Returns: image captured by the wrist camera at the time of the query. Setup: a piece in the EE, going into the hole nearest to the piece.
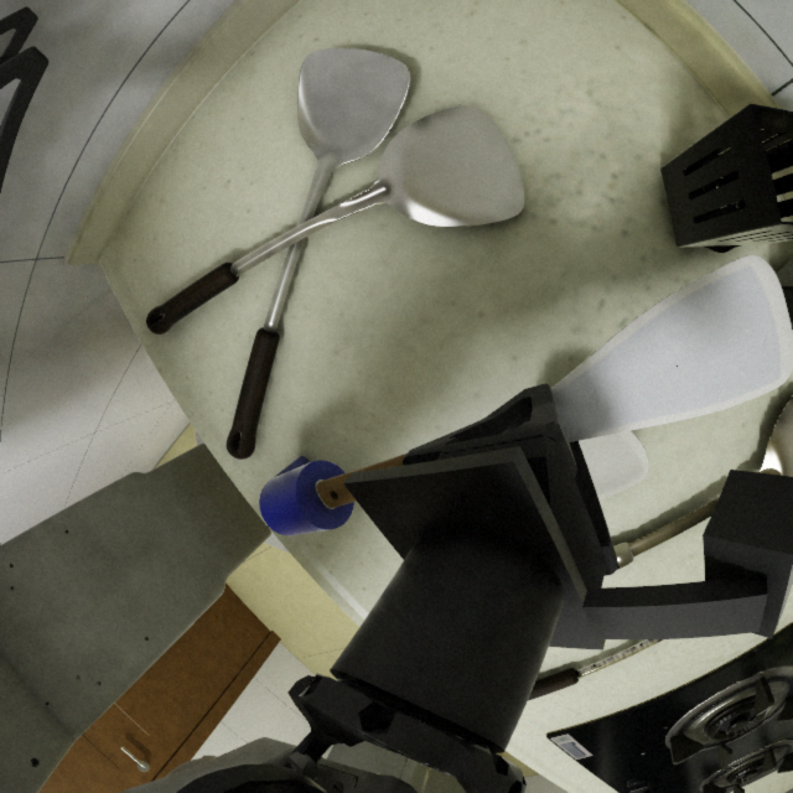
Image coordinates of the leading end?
(322, 495)

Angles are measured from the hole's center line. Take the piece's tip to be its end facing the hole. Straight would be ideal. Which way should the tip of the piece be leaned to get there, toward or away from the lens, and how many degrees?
Away from the lens, 11°

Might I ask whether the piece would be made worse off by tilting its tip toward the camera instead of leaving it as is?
Yes

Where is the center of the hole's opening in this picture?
(326, 494)

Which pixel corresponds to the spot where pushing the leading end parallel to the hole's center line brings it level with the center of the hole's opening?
(316, 497)

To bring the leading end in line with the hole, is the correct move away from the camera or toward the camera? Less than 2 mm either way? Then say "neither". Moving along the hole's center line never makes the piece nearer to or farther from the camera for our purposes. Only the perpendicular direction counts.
Away

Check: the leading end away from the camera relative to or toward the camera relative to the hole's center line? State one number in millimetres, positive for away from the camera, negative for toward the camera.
-9

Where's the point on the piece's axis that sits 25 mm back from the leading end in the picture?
(348, 487)

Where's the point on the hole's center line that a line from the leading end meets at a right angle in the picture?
(332, 492)

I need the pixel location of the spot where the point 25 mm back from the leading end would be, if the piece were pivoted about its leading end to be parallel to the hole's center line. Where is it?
(343, 489)

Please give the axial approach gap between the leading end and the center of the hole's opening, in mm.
7
